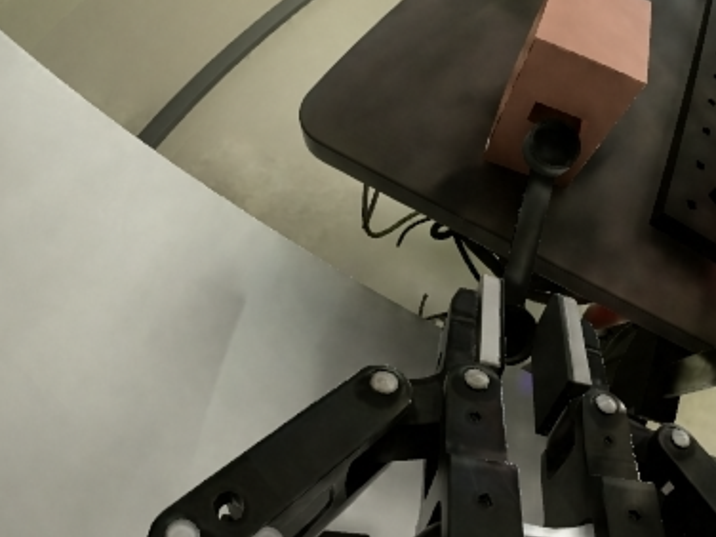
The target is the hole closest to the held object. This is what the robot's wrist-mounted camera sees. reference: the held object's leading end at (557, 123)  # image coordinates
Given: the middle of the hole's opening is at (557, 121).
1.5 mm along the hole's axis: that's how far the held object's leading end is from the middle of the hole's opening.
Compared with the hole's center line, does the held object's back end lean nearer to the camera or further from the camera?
Further
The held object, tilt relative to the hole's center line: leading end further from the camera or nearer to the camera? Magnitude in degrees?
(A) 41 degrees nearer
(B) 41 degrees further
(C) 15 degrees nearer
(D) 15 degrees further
C
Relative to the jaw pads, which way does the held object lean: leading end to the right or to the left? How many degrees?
1 degree left
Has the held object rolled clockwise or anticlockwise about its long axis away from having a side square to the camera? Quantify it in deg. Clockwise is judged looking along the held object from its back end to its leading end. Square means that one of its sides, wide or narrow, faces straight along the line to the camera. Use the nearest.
14 degrees clockwise
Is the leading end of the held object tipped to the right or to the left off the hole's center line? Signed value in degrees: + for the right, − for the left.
0
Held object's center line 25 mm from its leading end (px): (541, 188)
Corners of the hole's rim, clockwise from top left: (535, 101), (590, 122), (578, 139), (526, 119)
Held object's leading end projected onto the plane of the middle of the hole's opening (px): (557, 120)
